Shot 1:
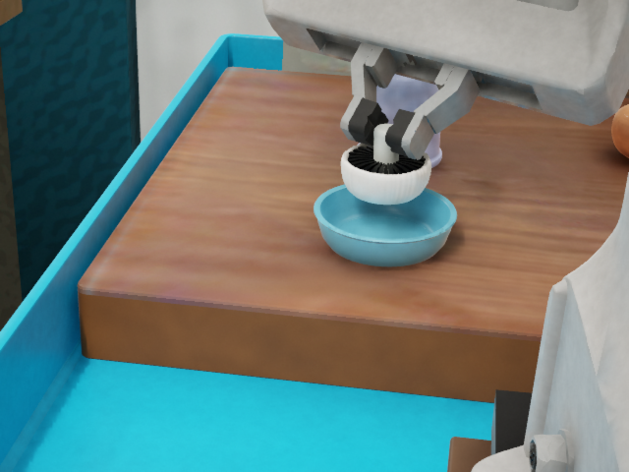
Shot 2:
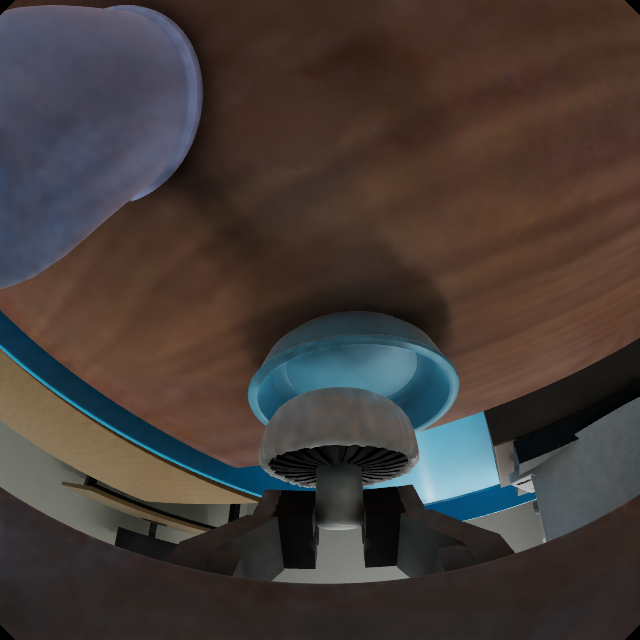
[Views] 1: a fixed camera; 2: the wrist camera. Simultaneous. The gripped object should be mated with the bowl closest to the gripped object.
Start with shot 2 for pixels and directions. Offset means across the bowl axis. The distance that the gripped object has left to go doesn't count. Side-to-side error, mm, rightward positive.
-5 mm

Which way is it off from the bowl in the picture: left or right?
Left

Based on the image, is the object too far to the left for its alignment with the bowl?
Yes

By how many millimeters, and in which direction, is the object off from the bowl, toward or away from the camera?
7 mm toward the camera

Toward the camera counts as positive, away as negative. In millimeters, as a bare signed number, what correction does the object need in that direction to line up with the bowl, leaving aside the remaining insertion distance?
-7

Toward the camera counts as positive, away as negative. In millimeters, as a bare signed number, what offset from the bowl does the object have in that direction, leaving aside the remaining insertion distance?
7
